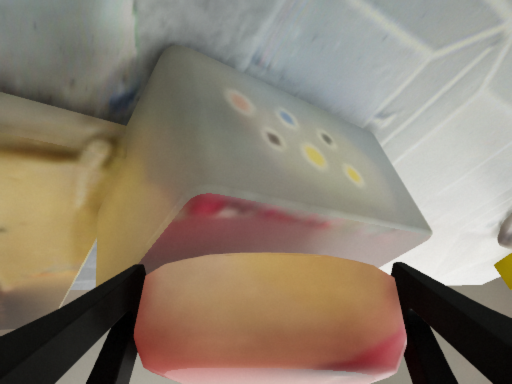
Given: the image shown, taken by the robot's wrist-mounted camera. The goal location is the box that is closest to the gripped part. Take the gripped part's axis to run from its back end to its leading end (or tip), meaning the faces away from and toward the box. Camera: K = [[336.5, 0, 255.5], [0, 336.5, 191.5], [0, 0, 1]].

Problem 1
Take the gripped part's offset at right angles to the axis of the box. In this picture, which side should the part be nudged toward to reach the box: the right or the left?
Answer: It should be nudged toward the right.
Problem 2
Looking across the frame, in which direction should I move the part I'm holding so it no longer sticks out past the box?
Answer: To the right.
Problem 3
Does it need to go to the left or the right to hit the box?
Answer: right
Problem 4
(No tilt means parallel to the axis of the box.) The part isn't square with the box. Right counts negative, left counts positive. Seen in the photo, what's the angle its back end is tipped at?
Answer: 15°
